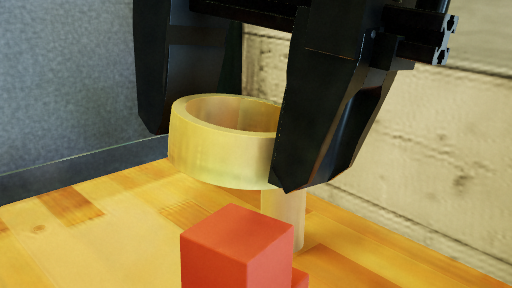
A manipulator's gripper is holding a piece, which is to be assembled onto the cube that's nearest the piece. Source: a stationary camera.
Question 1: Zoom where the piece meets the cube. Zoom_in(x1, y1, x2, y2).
zoom_in(150, 38, 400, 288)
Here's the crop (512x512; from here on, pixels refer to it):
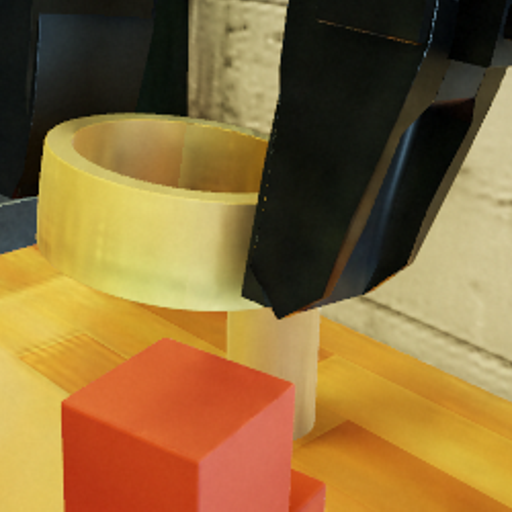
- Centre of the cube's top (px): (180, 390)
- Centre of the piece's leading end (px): (177, 249)
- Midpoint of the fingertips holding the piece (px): (177, 238)
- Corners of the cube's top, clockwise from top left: (57, 400), (165, 333), (298, 380), (199, 461)
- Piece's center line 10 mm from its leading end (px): (186, 185)
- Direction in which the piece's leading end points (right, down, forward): [-0.14, 0.93, 0.33]
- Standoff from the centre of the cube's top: 32.3 mm
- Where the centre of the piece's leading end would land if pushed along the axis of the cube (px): (178, 438)
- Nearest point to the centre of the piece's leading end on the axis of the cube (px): (179, 214)
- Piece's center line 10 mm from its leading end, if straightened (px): (177, 184)

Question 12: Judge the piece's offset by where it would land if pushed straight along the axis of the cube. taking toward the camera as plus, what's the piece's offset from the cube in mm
+14.4 mm

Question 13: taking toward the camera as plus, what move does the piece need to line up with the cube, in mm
-14.4 mm

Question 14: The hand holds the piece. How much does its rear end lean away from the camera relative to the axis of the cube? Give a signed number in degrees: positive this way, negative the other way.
1

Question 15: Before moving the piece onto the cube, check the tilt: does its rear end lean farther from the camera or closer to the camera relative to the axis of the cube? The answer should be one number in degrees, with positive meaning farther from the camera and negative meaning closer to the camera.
1

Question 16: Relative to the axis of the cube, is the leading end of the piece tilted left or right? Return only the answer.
Left
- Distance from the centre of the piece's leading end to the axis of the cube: 14.4 mm
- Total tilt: 8°
